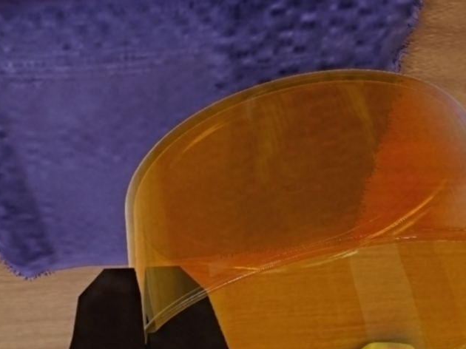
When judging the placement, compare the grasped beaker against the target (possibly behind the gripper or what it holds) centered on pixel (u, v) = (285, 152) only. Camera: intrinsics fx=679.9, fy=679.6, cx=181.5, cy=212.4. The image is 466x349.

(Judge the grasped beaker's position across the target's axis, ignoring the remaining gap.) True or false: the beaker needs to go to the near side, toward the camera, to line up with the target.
True
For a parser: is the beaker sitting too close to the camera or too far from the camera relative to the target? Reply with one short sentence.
It is too far from the camera.
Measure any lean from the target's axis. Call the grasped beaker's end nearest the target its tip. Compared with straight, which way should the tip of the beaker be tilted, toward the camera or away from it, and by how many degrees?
Away from the camera, 3.6°
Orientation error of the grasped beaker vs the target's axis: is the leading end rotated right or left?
Right
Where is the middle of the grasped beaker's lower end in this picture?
(294, 184)
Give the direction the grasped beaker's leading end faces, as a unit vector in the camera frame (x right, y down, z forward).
[-0.13, -0.84, 0.52]
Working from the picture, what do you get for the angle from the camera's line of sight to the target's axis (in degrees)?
52.0 degrees
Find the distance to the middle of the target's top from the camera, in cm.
16.6 cm
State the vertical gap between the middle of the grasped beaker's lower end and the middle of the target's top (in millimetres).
8.6 mm
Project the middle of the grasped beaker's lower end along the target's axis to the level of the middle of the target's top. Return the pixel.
(286, 156)
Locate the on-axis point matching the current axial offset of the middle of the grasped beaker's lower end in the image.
(294, 180)
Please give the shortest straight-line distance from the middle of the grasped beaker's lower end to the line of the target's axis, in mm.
1.6 mm
